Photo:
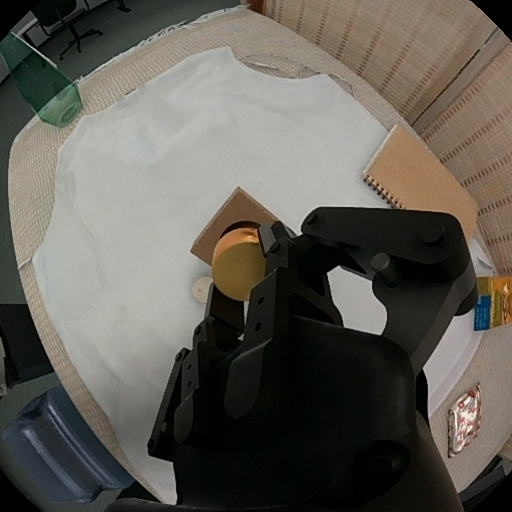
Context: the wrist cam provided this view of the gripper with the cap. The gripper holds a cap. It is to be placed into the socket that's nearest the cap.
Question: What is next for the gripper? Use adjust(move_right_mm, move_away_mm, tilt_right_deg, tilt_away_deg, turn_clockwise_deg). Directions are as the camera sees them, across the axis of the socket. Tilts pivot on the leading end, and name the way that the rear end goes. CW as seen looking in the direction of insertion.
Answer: adjust(0.7, 7.3, 0, 0, 0)
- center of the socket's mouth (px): (245, 246)
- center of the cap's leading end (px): (246, 258)
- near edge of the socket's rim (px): (242, 220)
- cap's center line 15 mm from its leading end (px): (247, 270)
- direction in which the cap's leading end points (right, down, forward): [-0.09, -0.44, 0.89]
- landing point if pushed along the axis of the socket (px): (243, 237)
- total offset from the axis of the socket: 7 mm
